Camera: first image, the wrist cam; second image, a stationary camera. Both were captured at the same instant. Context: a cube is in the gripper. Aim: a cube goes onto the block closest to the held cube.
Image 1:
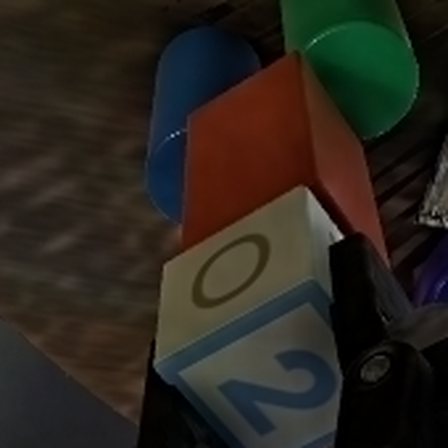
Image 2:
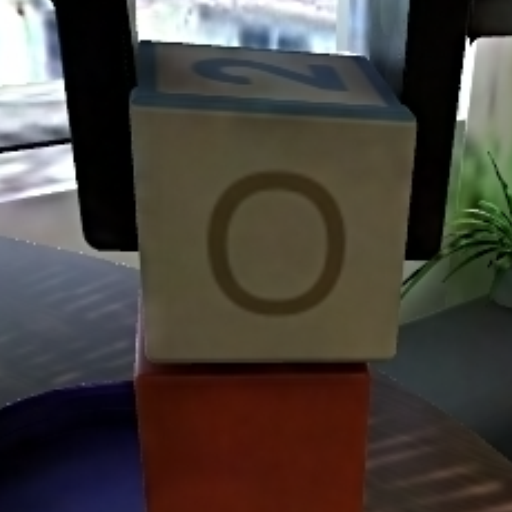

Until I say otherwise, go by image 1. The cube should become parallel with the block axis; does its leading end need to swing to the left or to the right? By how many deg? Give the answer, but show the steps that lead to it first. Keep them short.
Leading end at (278, 281)
30 mm back along its center line: (283, 386)
If it were straight, that would be at (285, 385)
The difference has a component of 2.1 px to the left
At about 6.22 px/mm, that's 2.1 / 6.22 = 0.3 mm
Its back end leans asin(0.3 / 30) = 1° that way, so its leading end points to the right
Answer: 1 degree left
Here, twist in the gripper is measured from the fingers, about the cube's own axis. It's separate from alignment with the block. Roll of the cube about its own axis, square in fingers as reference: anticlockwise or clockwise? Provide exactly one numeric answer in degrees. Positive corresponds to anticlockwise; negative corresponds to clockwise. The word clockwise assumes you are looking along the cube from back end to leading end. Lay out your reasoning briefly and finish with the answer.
Across its leading end, its midline runs from (209, 319) to (349, 241)
Square in the fingers, that would run from (208, 318) to (350, 243)
So it's rolled about 1° anticlockwise
Answer: 1
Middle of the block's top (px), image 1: (289, 274)
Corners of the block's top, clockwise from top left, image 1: (176, 255), (316, 175), (398, 292), (265, 362)
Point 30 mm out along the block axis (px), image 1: (298, 376)
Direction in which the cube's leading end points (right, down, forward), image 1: [-0.05, -0.56, 0.82]
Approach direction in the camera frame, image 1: [-0.06, -0.56, 0.83]
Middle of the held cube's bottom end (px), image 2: (263, 314)
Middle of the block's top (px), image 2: (249, 324)
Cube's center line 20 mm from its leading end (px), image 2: (265, 163)
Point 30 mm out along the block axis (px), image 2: (246, 92)
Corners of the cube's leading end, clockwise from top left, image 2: (146, 268), (356, 272), (396, 365), (145, 367)
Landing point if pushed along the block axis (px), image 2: (264, 328)
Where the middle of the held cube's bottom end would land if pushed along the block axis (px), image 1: (277, 275)
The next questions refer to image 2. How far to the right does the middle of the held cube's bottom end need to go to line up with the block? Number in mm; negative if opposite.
-2.0
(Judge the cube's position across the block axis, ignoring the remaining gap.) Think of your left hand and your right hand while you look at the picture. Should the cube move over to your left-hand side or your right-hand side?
It should move over to the left-hand side.
